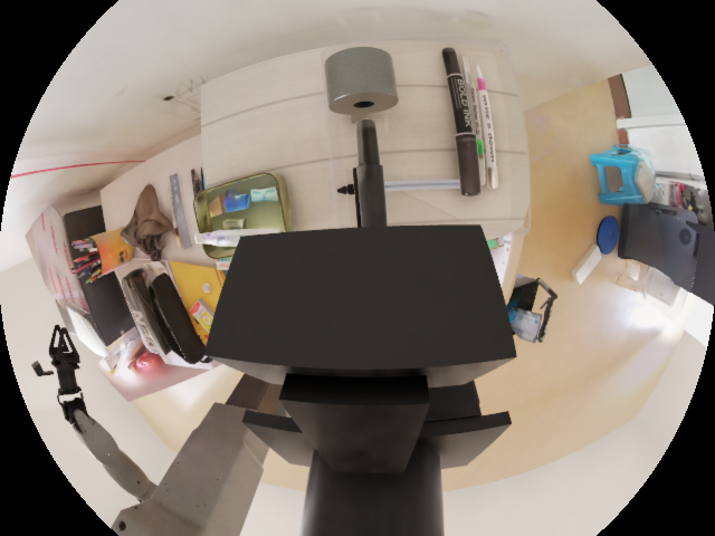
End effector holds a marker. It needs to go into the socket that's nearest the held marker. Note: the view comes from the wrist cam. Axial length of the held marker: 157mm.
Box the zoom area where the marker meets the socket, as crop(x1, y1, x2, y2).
crop(270, 60, 410, 200)
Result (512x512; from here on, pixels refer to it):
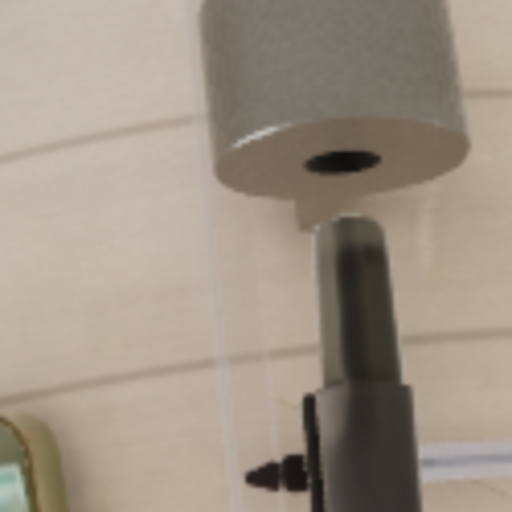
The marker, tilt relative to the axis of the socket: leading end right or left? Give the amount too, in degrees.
Right, 1°
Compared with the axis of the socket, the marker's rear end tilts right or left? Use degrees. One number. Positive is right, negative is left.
-1
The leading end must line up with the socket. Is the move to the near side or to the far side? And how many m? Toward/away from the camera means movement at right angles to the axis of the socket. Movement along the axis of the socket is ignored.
Hard to tell from this view: probably between 0.0050 m to the far side and 0.0160 m to the far side. I'd look again from closer, or from another side.
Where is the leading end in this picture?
(347, 222)
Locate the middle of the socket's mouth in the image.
(342, 162)
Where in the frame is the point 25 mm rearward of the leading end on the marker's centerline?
(359, 352)
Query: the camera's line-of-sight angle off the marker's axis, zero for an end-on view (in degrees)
68°
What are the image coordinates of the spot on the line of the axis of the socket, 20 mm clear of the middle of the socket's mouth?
(353, 260)
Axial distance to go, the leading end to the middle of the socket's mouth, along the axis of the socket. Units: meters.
0.0143 m
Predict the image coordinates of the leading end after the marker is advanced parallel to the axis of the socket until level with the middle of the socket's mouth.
(338, 150)
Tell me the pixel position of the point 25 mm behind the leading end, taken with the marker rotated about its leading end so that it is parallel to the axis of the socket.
(362, 355)
